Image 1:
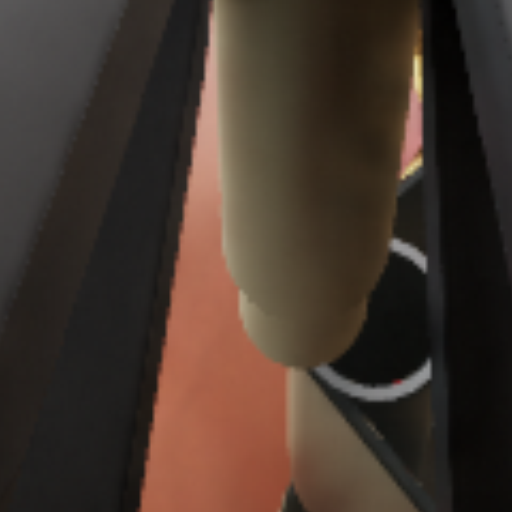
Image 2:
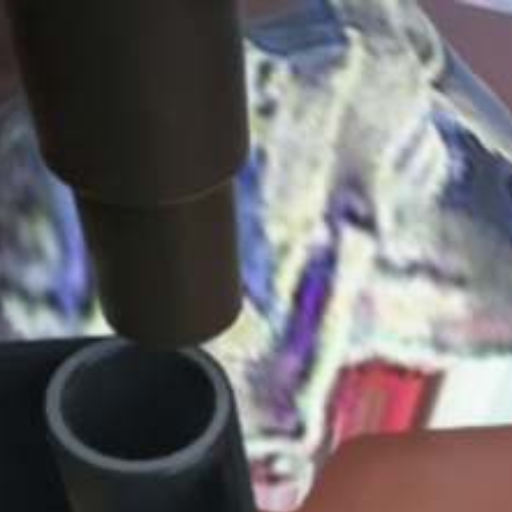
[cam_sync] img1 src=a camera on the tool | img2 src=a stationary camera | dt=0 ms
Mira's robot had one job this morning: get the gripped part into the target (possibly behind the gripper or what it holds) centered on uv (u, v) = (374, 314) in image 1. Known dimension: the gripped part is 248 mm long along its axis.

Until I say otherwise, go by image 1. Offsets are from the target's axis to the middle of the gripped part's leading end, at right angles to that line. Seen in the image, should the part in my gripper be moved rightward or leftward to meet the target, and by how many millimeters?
Rightward, 7.8 mm
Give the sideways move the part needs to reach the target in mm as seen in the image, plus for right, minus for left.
+7.8 mm
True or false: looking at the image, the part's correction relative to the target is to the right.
True
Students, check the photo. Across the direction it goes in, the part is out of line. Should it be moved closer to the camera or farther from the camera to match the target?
Farther
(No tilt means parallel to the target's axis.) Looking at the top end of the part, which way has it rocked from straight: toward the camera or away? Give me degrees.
Toward the camera, 6°
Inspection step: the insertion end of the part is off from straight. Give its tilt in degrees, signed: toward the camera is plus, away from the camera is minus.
-6°
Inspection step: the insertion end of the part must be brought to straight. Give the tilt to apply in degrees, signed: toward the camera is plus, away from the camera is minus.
6°
